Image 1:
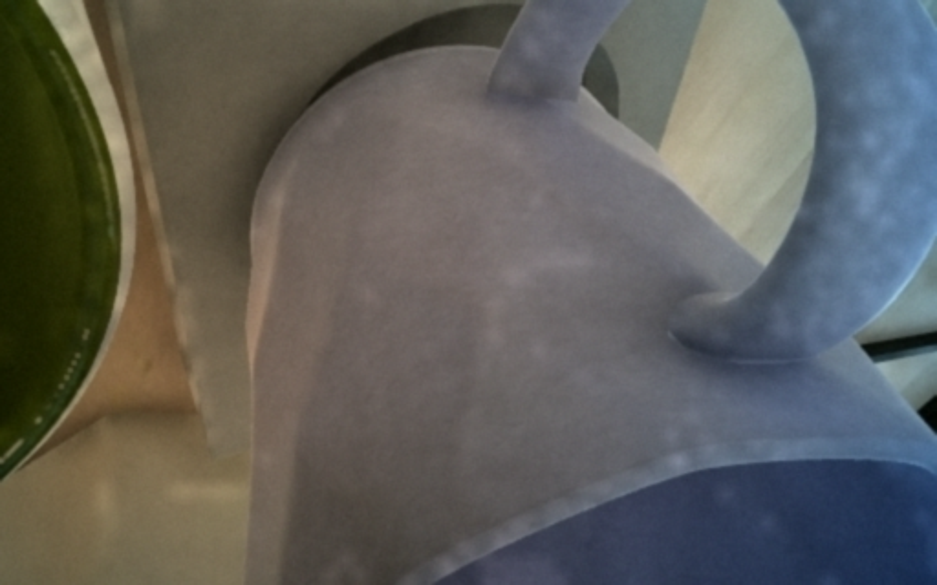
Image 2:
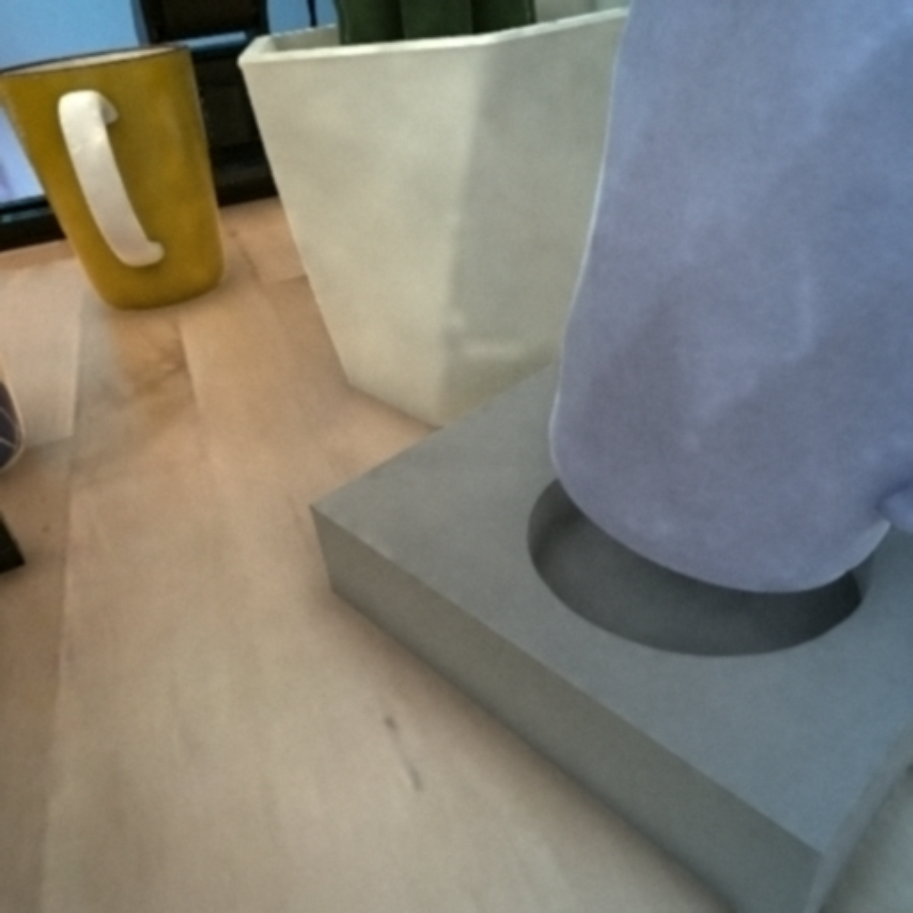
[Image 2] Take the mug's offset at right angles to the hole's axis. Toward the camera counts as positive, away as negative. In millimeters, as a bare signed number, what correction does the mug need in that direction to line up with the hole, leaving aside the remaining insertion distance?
6.2

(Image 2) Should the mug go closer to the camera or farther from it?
Closer

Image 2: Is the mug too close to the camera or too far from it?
Too far

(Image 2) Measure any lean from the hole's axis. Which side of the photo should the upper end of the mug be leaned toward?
The left.

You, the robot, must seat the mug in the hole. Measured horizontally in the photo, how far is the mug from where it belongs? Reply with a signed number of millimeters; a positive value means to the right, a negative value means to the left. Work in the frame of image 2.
+1.3 mm

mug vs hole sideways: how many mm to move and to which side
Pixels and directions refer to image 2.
1.3 mm, left
